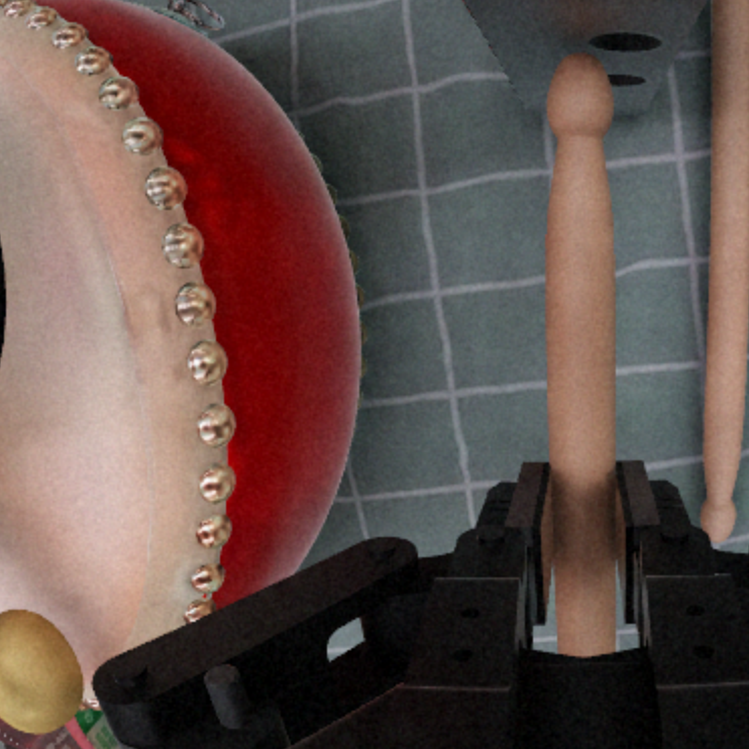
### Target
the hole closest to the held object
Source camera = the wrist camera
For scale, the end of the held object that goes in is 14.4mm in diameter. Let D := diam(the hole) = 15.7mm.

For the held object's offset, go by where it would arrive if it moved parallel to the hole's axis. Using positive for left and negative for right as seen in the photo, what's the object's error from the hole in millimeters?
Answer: +9.5 mm
